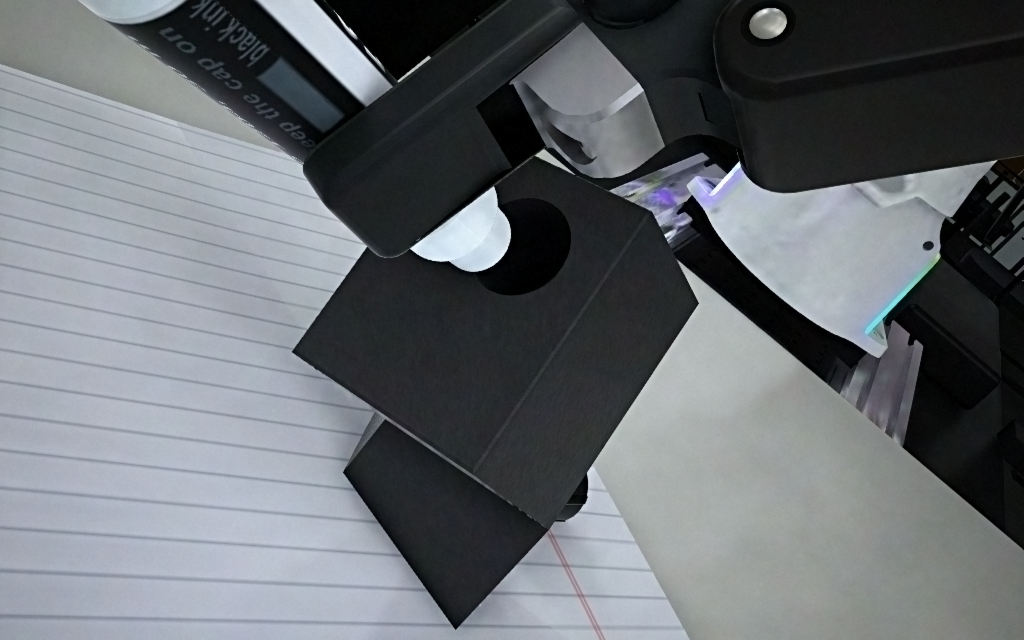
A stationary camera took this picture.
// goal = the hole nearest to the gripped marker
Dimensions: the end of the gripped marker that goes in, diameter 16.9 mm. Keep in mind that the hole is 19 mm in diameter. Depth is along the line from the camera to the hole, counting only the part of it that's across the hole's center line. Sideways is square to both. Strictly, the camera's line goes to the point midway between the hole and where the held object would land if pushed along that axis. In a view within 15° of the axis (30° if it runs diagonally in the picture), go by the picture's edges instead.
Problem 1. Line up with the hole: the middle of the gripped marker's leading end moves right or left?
Right
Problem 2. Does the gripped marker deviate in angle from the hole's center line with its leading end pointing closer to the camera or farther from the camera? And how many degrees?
Farther, 5°
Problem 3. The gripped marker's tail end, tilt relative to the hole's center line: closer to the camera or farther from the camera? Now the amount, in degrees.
Closer, 5°
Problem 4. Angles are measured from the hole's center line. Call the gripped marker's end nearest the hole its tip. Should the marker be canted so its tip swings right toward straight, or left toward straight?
Left
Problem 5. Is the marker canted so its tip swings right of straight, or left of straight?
Right
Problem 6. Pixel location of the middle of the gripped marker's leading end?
[477, 238]
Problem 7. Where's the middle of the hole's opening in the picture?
[519, 246]
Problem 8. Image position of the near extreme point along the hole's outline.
[548, 282]
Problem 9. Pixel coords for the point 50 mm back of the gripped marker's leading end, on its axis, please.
[335, 108]
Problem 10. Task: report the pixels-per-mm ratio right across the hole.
5.7
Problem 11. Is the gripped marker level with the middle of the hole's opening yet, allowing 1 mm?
No
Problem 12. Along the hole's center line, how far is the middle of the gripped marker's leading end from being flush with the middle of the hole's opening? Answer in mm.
9.8 mm
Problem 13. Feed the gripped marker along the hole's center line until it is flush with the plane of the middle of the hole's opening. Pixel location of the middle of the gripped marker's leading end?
[498, 262]
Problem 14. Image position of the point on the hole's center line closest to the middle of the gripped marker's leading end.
[499, 220]
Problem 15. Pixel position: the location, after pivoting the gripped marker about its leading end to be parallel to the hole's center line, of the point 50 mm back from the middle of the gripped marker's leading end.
[339, 70]
